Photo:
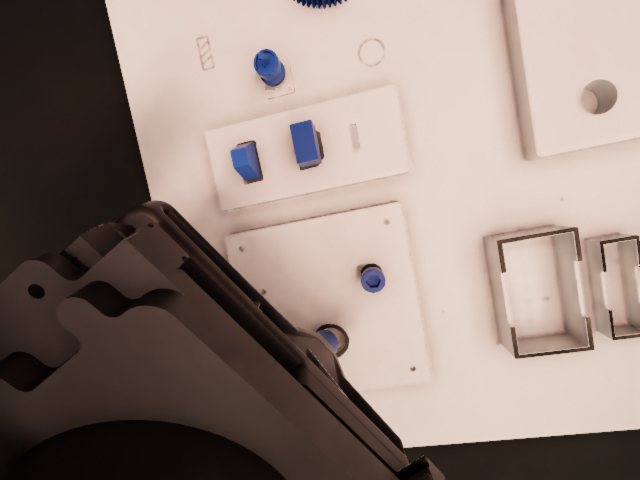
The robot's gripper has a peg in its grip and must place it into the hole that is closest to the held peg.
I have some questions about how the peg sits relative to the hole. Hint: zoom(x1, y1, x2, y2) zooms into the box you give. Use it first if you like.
zoom(290, 290, 390, 390)
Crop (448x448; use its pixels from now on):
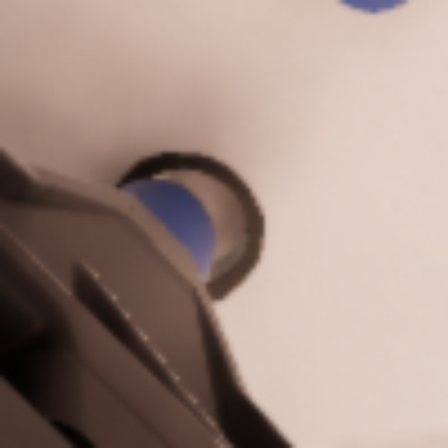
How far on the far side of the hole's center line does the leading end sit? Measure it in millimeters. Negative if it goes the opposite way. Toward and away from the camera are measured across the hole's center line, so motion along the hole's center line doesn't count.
-0.7
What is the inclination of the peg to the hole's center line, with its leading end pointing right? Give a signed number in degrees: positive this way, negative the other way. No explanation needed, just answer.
+8
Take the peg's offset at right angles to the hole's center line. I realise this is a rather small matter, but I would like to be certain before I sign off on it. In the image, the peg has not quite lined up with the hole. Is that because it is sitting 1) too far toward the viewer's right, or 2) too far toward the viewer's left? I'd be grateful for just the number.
2
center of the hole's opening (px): [185, 229]
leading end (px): [156, 238]
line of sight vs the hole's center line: 24°
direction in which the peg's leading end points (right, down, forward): [0.23, 0.04, 0.97]
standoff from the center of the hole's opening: 6.9 mm
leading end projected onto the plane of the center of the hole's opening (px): [162, 217]
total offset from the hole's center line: 3.5 mm
